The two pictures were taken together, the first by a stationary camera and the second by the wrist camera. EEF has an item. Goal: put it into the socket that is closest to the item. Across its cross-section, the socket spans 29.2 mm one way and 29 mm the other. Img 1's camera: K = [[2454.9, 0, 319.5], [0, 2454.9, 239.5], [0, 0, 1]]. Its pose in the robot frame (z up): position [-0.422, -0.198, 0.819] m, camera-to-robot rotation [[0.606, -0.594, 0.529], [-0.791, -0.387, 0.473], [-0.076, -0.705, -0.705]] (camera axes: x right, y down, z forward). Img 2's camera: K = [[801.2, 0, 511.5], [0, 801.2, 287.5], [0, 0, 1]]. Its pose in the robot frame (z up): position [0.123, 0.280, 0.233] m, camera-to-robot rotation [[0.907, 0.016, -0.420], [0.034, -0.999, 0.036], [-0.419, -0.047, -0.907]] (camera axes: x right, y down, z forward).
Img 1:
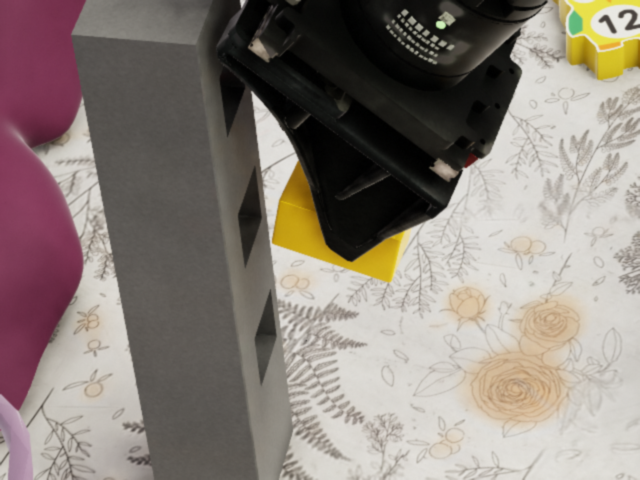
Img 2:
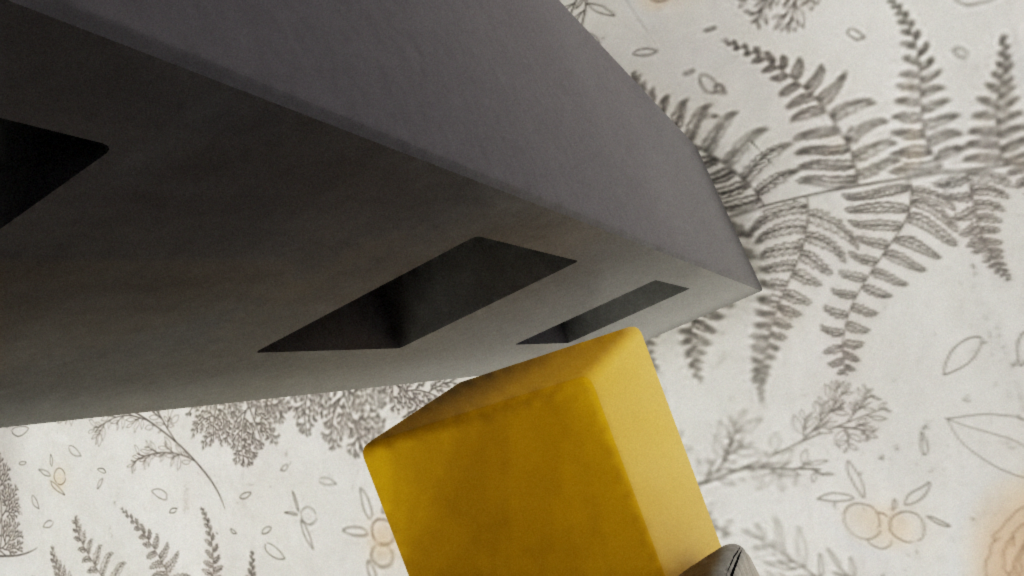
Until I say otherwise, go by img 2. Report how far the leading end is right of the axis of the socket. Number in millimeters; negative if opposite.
+5.3
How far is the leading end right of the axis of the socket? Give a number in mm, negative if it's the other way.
+5.3
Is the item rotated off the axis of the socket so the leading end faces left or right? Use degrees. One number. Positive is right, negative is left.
0
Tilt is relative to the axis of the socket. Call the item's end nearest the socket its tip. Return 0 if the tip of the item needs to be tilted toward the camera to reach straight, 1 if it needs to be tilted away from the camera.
1
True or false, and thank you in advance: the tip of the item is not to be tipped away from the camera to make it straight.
False
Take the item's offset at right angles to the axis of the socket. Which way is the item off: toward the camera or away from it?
Toward the camera, 6.0 mm.
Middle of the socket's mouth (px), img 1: (250, 216)
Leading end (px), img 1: (284, 201)
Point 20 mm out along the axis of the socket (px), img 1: (299, 221)
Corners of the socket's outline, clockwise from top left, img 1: (255, 164), (261, 218), (245, 269), (237, 215)
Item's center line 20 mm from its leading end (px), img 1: (332, 217)
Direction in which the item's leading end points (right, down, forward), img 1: [-0.94, -0.31, 0.12]
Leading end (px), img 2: (509, 379)
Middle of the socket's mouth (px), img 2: (430, 302)
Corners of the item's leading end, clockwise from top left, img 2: (356, 447), (456, 382), (638, 322), (588, 375)
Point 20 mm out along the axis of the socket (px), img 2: (490, 465)
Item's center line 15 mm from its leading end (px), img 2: (558, 509)
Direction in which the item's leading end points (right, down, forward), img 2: [-0.35, -0.94, -0.02]
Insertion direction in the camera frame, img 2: [-0.36, -0.91, 0.21]
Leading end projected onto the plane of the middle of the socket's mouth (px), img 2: (470, 275)
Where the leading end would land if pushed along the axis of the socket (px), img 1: (253, 198)
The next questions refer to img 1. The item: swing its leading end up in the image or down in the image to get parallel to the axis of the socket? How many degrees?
13° down
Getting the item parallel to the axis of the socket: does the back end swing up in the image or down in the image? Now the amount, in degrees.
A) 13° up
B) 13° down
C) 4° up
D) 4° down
A
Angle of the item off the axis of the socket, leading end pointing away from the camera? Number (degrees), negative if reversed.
-5
